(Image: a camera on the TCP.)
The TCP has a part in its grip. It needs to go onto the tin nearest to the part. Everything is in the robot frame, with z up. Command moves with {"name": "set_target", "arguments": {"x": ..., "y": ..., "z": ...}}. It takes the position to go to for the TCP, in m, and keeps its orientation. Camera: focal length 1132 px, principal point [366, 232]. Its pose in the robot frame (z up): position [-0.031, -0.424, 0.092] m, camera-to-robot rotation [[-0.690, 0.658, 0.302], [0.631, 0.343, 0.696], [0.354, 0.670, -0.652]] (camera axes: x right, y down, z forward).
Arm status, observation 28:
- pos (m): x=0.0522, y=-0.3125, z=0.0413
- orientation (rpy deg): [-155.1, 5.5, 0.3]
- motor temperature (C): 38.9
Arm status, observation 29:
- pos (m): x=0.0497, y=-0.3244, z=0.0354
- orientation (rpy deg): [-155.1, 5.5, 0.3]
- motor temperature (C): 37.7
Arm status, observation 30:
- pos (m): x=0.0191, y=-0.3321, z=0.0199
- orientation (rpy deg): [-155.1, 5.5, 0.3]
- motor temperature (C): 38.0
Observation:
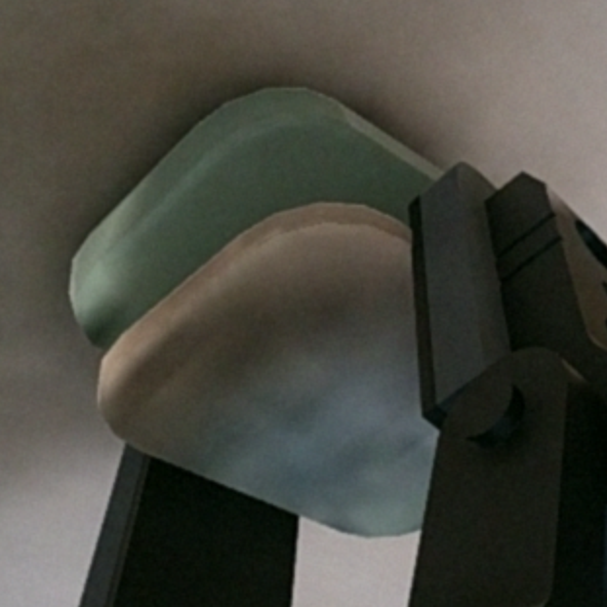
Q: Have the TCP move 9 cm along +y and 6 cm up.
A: {"name": "set_target", "arguments": {"x": 0.0191, "y": -0.2421, "z": 0.0799}}

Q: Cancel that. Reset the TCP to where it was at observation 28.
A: {"name": "set_target", "arguments": {"x": 0.0522, "y": -0.3125, "z": 0.0413}}

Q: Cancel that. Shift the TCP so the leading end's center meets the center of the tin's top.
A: {"name": "set_target", "arguments": {"x": 0.0186, "y": -0.3326, "z": 0.0069}}

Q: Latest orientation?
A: [-155.1, 5.5, 0.3]
